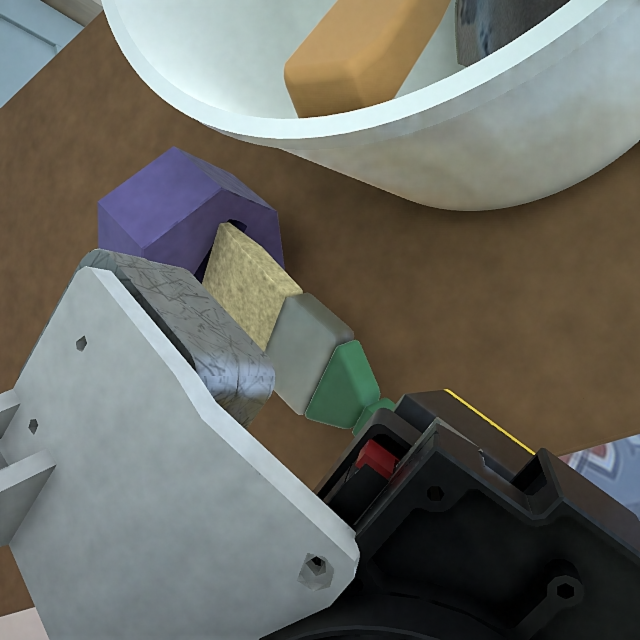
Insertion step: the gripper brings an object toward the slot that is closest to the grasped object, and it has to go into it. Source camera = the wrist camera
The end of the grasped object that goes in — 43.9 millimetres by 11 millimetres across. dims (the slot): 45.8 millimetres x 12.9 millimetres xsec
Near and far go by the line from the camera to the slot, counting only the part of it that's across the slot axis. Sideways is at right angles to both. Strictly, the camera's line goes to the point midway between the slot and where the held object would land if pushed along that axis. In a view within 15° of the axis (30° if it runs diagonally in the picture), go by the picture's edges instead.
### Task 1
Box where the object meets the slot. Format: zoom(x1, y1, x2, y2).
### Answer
zoom(180, 170, 490, 480)
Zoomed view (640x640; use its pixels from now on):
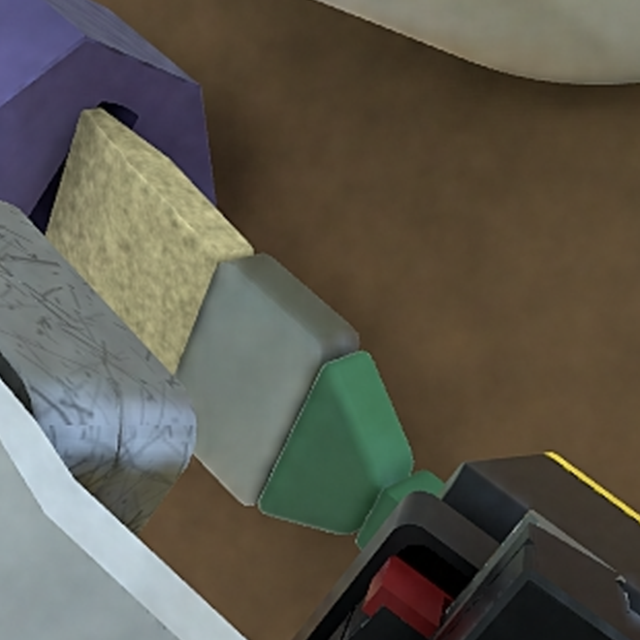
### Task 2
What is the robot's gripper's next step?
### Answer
Twist the object 20° clockwise, as seen from its rear end. Then guide it straight in.
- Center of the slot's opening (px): x=64, y=198
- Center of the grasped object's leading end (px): x=64, y=199
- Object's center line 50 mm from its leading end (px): x=220, y=346
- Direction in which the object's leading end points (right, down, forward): [-0.67, -0.59, 0.45]
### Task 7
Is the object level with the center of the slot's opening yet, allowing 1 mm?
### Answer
Yes
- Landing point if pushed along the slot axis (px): x=62, y=197
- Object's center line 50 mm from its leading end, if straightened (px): x=217, y=349
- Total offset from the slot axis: 0.6 mm
